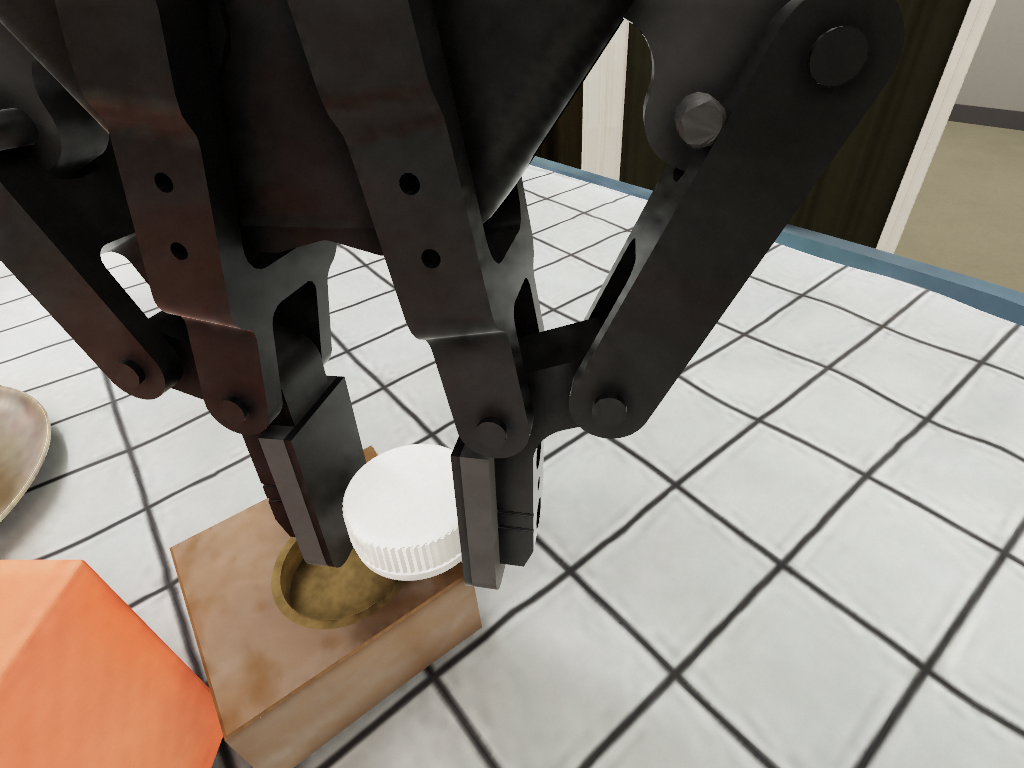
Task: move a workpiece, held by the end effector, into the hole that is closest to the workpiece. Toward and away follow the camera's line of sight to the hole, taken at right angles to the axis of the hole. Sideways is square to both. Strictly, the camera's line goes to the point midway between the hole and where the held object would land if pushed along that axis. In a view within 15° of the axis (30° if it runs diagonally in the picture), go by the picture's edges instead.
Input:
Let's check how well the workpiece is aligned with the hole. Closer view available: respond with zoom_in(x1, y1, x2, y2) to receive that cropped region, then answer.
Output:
zoom_in(210, 308, 670, 768)
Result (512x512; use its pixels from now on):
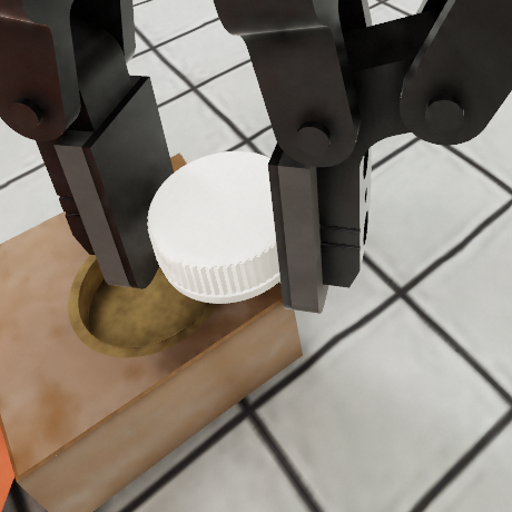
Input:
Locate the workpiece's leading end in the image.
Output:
x=232, y=240
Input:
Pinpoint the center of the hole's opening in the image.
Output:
x=149, y=280
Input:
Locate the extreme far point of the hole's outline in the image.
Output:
x=135, y=230
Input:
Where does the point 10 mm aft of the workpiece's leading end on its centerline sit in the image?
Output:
x=225, y=207
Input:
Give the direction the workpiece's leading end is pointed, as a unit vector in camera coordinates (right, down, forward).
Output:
[0.05, 0.79, 0.61]
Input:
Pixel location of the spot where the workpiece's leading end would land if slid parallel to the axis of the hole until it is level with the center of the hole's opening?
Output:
x=243, y=281
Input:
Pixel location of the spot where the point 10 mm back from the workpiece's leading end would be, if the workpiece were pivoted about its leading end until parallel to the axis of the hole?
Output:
x=224, y=209
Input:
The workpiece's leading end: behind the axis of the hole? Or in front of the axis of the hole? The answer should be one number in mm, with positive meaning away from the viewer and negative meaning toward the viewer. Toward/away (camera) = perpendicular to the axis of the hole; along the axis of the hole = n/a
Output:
-10.4
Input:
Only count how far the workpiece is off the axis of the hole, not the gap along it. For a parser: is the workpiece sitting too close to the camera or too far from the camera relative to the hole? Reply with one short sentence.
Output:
It is too close to the camera.
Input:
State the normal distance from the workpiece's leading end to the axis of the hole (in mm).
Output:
21.3 mm
